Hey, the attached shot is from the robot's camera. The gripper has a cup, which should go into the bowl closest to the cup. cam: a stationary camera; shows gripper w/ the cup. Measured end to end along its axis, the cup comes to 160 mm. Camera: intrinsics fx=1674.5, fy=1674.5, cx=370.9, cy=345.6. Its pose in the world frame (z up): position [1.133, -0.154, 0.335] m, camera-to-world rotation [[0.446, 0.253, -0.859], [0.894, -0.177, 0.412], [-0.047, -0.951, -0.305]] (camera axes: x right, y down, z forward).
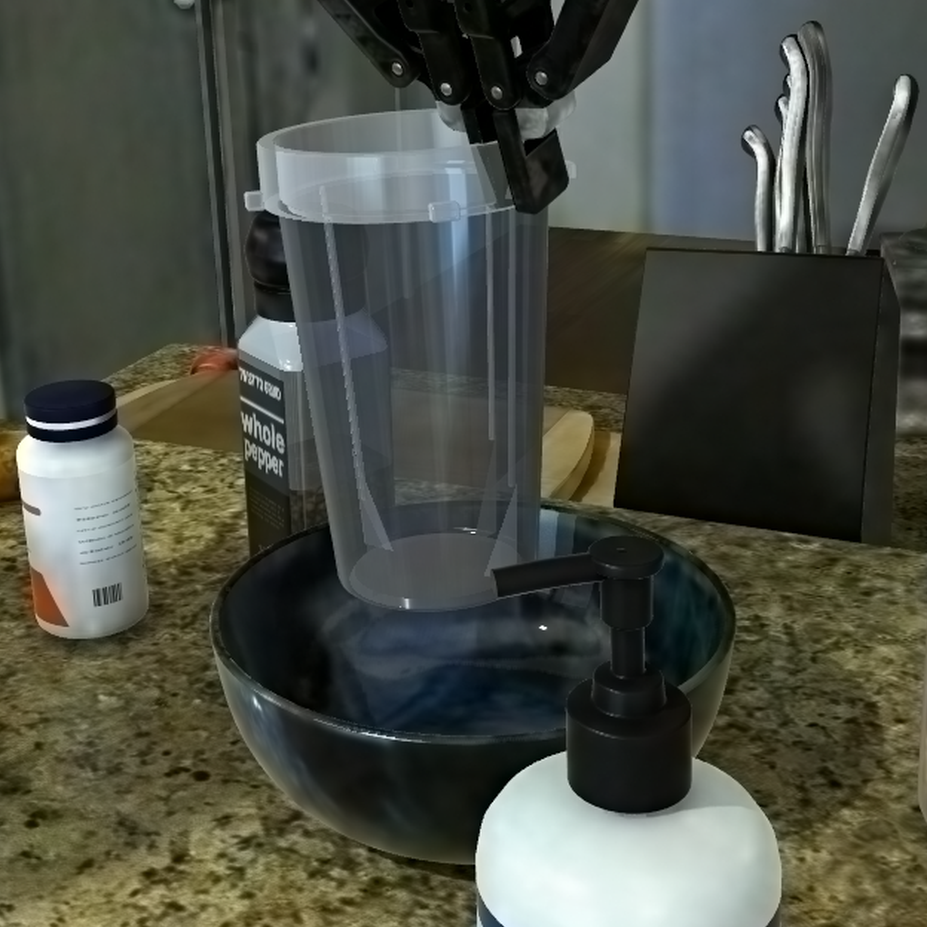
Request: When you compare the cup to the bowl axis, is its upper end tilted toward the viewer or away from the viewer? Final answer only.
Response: Away

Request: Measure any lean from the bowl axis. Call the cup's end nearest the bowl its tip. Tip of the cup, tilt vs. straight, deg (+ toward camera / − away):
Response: 2°

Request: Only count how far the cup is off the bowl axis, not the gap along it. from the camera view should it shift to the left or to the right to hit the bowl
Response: to the right

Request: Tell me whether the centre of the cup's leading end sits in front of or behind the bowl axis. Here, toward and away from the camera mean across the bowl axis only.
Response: Behind

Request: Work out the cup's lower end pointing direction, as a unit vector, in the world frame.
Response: [0.05, 0.00, -1.00]

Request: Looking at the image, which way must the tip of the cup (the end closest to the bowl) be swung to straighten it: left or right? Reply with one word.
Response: left

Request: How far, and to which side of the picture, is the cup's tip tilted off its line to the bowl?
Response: 2° to the right

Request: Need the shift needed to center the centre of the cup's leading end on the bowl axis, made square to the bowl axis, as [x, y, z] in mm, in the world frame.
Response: [20.8, 0.4, 0.0]

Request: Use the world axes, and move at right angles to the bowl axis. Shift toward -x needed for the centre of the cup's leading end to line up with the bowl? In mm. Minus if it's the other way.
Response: -21

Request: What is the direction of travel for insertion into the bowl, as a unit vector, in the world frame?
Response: [0.00, 0.00, -1.00]
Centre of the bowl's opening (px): (468, 603)
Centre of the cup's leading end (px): (438, 572)
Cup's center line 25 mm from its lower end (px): (433, 507)
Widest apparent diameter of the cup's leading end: 198 px
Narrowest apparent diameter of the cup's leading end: 79 px
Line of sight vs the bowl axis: 63°
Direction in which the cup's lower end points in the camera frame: [0.07, 0.96, 0.26]
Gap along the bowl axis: 4 mm
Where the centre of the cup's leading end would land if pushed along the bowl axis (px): (438, 581)
